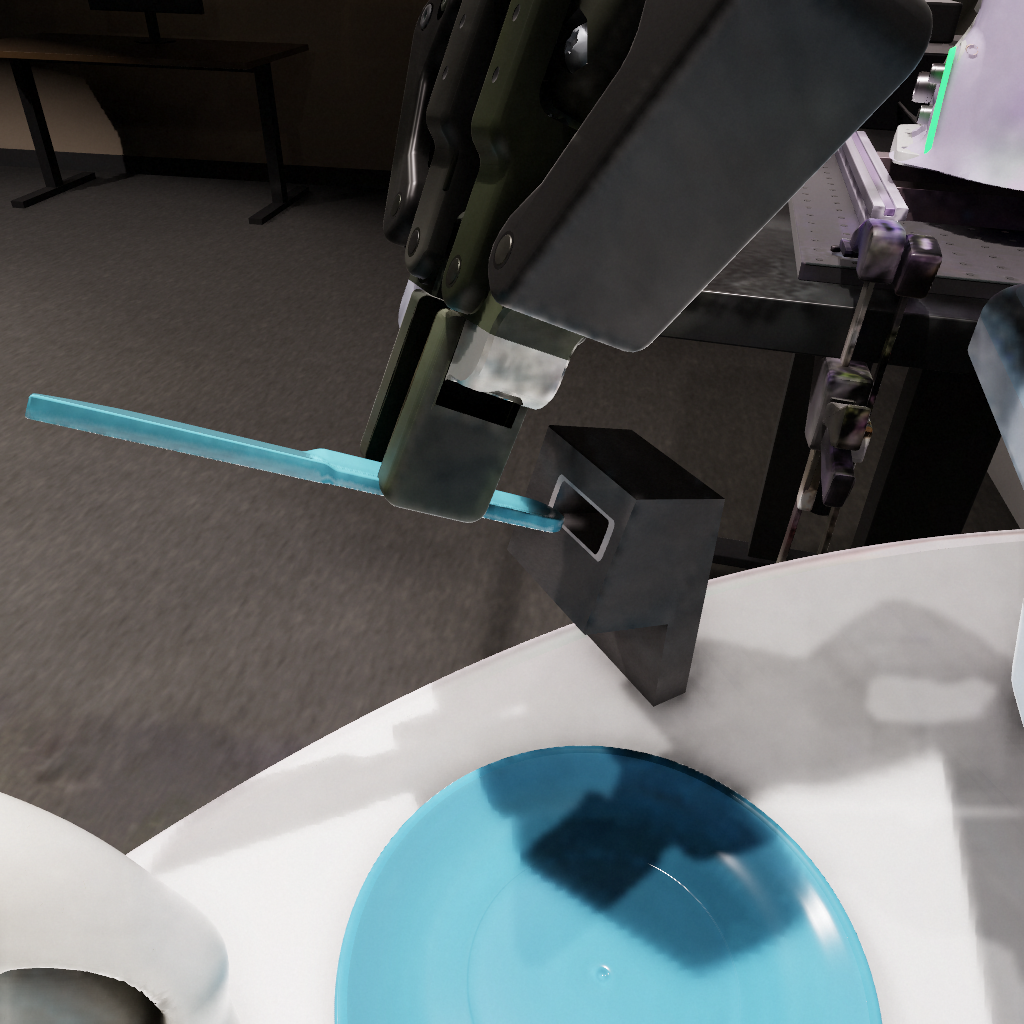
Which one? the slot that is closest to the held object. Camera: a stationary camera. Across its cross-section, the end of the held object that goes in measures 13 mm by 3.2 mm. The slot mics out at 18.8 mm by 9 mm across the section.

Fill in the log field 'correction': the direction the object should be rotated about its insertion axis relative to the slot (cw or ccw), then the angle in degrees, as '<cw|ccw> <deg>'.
cw 7
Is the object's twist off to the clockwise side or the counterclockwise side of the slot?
counterclockwise
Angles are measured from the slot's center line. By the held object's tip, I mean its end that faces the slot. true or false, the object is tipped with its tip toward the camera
true
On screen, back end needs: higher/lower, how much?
Lower, 12°
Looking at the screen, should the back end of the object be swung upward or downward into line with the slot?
downward
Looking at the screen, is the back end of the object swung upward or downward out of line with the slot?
upward
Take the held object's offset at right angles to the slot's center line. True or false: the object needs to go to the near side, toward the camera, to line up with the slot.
True
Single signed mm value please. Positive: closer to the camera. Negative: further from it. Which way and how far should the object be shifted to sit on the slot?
1.6
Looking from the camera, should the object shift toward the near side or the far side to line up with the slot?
Near side
